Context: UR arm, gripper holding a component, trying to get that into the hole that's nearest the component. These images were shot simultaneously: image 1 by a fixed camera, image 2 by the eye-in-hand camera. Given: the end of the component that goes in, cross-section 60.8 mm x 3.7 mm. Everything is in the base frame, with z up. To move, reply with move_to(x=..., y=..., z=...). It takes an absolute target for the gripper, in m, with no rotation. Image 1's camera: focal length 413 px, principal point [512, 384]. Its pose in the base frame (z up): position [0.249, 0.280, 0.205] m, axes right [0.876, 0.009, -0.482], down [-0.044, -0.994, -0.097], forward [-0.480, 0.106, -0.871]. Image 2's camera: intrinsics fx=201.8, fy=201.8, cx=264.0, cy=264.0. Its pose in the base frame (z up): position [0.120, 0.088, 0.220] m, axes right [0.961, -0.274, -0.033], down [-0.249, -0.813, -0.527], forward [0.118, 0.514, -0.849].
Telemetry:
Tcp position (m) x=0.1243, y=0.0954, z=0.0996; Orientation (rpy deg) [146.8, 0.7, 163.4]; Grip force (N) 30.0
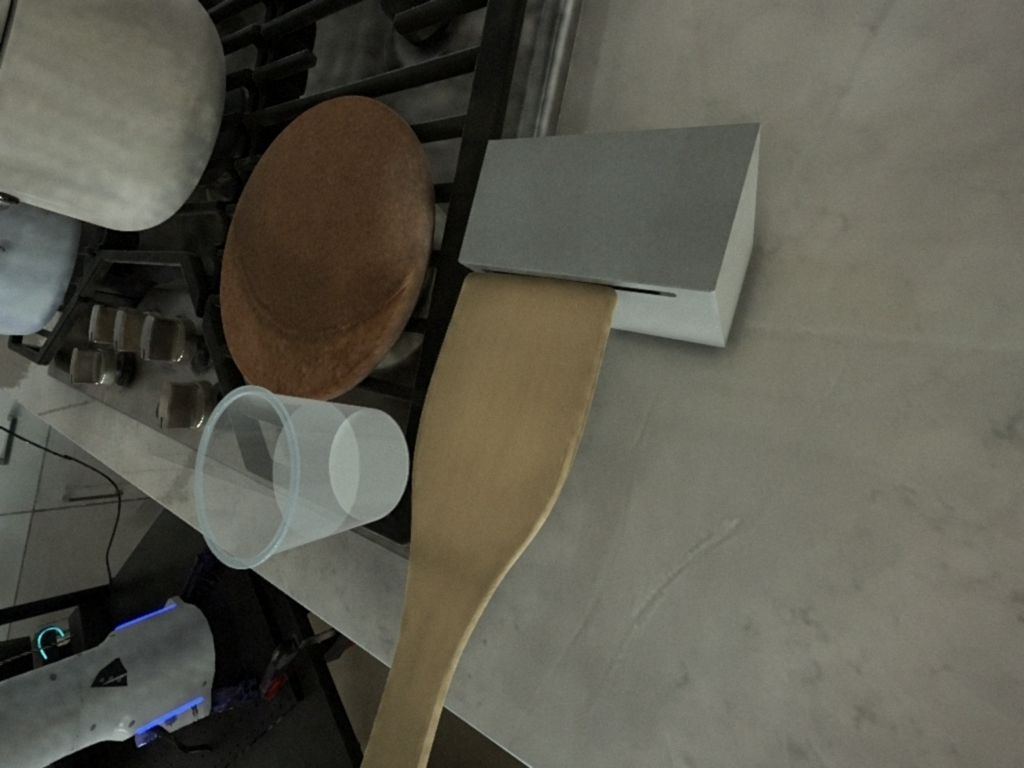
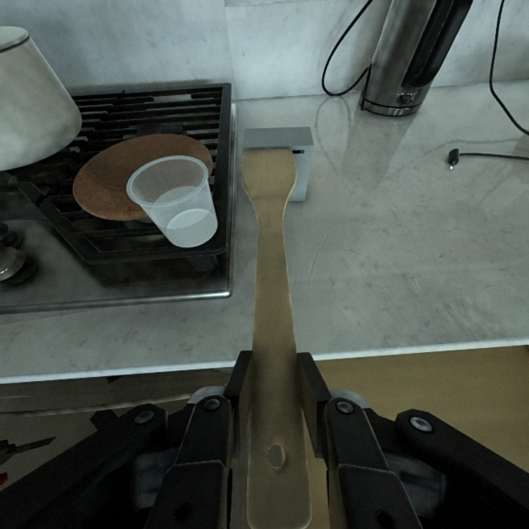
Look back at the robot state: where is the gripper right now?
x=0.1243, y=0.0954, z=0.0996

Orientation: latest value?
[146.8, 0.7, 163.4]
